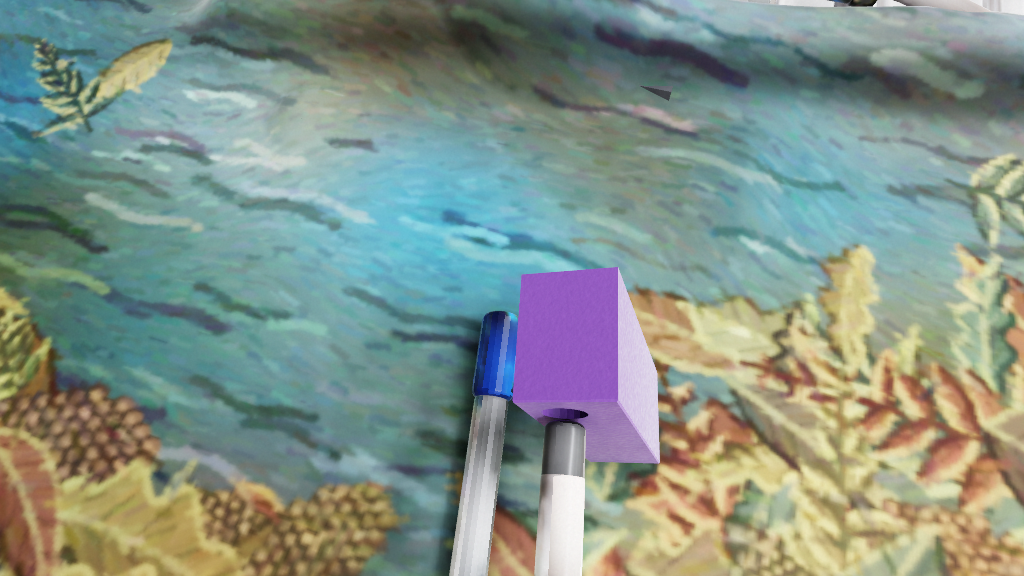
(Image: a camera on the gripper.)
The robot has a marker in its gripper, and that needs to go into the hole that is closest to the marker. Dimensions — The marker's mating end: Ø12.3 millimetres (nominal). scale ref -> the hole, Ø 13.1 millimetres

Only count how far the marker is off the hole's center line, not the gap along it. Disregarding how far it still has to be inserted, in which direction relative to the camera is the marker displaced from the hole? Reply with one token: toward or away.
away
